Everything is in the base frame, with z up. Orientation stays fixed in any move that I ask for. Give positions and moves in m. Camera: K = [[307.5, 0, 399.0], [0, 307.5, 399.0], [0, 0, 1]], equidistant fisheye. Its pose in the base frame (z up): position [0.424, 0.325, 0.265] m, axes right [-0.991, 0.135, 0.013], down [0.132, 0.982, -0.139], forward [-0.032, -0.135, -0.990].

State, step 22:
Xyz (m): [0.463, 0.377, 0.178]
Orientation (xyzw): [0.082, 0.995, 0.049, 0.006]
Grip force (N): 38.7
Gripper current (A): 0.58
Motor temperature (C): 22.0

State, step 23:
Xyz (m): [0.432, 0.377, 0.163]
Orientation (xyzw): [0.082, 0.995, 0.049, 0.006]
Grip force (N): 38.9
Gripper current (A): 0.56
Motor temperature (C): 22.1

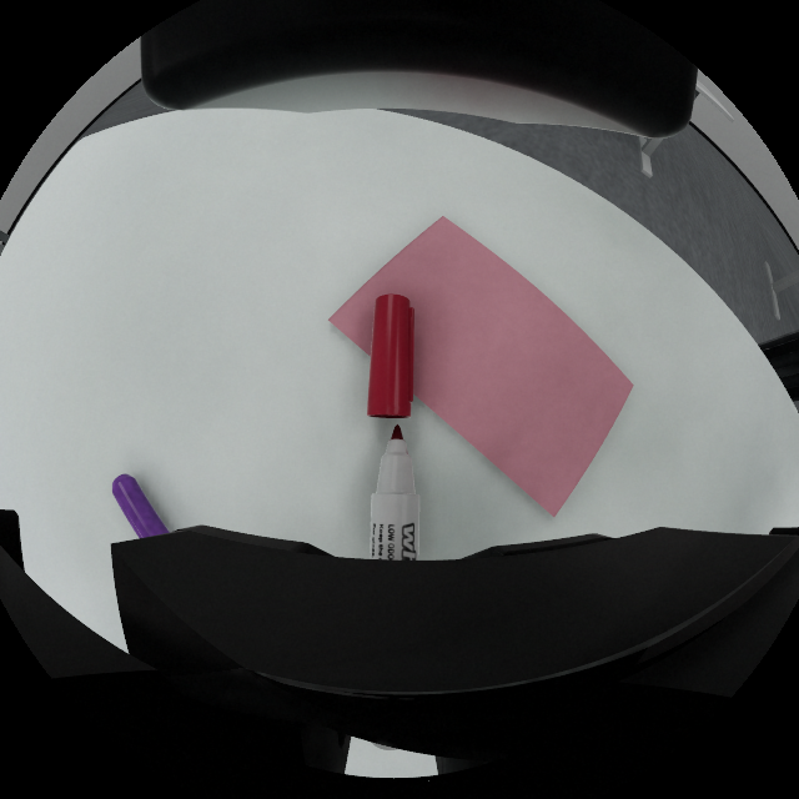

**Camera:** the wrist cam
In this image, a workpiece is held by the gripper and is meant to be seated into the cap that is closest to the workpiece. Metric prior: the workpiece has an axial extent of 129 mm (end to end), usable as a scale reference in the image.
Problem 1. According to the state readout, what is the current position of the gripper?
[0.432, 0.377, 0.163]
